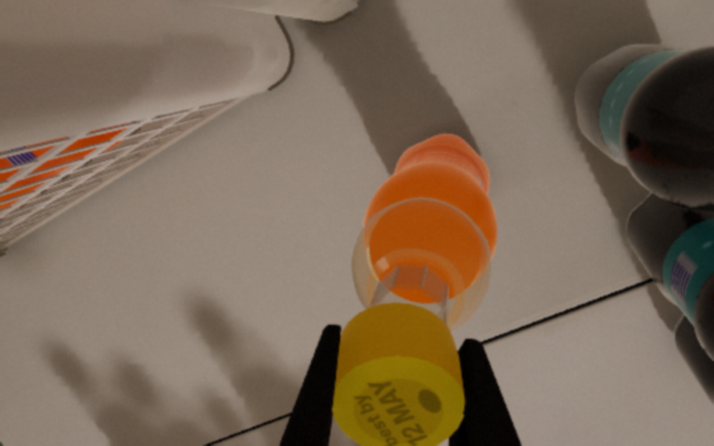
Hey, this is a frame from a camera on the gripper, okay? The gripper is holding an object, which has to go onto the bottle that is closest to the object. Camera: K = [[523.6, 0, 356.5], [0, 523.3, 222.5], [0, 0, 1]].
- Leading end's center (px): x=396, y=350
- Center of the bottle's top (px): x=408, y=319
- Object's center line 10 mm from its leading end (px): x=397, y=381
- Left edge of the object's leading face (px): x=337, y=341
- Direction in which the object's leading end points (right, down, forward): [0.04, -0.45, 0.89]
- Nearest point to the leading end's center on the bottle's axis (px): x=395, y=370
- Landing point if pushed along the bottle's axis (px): x=408, y=301
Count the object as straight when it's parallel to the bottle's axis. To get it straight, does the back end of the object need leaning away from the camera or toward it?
Toward the camera
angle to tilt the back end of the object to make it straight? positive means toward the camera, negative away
+6°
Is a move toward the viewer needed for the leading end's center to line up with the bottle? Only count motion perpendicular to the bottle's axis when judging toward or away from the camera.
No
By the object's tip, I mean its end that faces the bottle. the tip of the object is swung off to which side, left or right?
left
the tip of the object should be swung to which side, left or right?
right
